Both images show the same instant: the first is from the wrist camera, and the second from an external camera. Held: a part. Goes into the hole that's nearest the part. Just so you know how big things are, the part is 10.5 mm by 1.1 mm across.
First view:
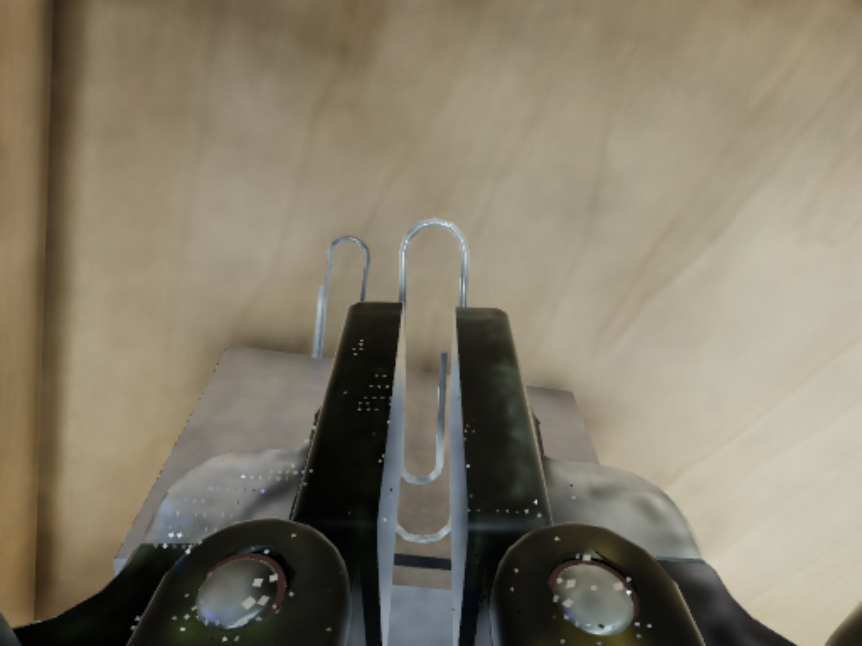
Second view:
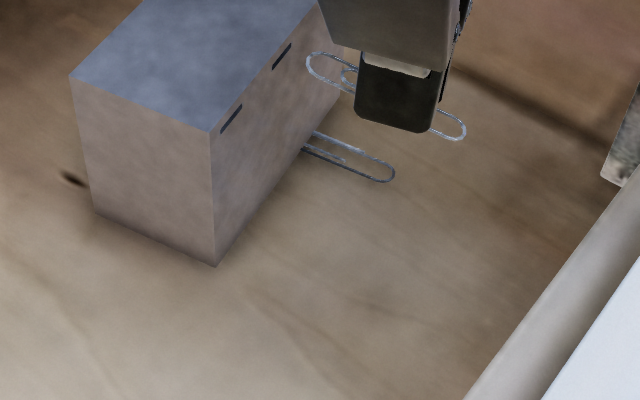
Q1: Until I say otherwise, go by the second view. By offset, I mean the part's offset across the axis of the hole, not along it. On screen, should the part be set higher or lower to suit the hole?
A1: lower

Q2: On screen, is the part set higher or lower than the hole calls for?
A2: higher

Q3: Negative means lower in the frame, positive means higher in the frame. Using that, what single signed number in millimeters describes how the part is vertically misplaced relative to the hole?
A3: +2.0 mm

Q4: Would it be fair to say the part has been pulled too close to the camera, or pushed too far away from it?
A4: pulled

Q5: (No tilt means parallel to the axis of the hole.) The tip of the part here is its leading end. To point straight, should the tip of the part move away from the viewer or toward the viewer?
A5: away

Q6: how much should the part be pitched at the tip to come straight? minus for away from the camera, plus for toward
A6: -16°

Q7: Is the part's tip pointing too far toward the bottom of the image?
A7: No

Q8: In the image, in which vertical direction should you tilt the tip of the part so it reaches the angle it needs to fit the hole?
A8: Down

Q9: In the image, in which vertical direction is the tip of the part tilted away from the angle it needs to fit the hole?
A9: Up
